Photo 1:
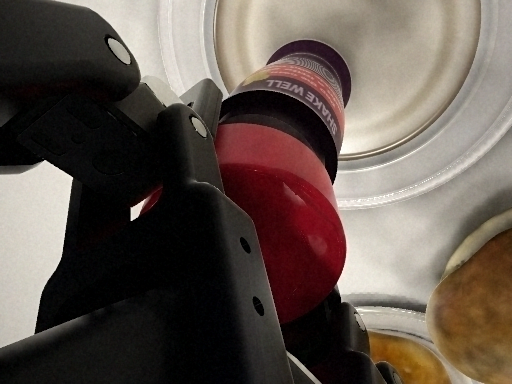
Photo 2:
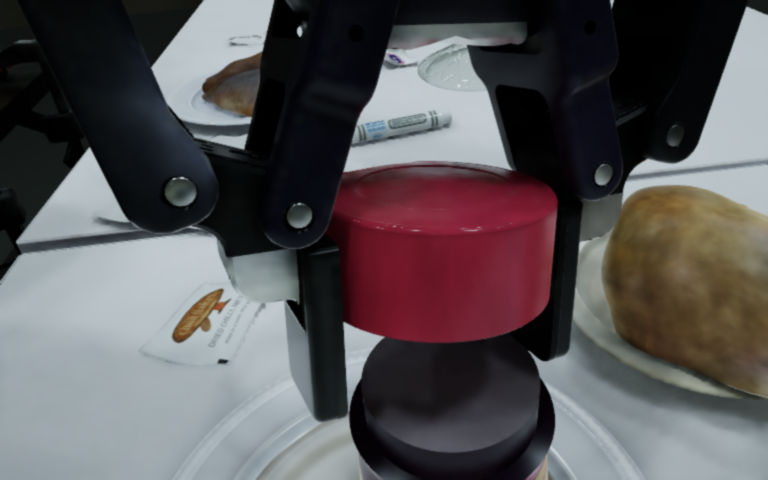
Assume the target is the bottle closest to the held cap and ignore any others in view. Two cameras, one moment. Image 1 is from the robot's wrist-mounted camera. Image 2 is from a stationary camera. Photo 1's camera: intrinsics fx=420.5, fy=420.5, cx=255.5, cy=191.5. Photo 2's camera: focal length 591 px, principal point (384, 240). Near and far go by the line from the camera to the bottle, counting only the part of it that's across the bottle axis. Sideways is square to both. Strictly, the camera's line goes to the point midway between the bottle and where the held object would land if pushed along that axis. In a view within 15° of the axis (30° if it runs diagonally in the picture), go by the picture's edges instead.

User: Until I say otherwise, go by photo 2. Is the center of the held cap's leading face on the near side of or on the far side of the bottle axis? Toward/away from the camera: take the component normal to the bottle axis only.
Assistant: far side
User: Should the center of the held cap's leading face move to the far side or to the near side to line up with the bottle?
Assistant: near side
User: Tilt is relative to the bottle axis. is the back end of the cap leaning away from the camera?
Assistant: yes
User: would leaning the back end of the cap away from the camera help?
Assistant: no
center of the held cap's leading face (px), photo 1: (242, 207)
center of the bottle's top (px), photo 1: (257, 175)
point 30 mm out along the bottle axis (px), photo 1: (229, 226)
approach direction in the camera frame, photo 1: [0.25, -0.49, 0.84]
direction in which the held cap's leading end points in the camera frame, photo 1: [0.01, -0.52, 0.85]
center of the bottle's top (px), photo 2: (449, 375)
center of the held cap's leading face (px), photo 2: (431, 283)
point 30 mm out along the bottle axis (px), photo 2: (445, 276)
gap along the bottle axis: 26 mm
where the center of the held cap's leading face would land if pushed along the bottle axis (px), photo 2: (435, 366)
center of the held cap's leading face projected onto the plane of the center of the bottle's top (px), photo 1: (264, 166)
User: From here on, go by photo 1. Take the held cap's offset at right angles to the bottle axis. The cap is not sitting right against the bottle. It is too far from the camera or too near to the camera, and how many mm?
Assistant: Too near to the camera, by 4 mm.
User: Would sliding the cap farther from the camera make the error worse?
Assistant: No
